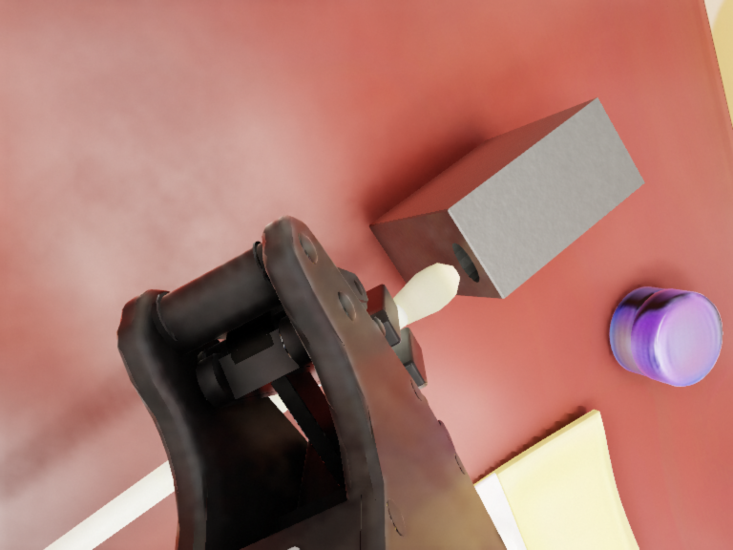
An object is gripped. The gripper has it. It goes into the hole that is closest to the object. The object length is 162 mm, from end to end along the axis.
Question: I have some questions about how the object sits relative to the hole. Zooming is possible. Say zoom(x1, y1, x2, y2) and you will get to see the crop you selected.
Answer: zoom(400, 200, 520, 320)
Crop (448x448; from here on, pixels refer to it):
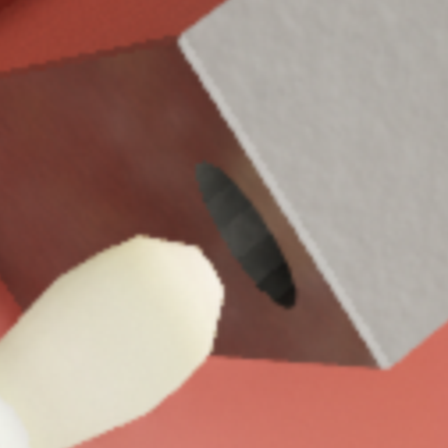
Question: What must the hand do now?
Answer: Tilt the object's tail end 3 degrees down in the image and 3 degrees closer to the camera, pivoting on its leading end. Then push it straight in.
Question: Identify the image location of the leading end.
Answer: (207, 271)
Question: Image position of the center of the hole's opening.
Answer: (246, 235)
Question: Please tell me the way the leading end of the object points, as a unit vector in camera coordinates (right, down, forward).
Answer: [0.81, -0.56, 0.20]
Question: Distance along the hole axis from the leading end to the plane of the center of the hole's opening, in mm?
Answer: 3.8 mm
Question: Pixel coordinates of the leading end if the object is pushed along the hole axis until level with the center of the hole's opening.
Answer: (248, 239)
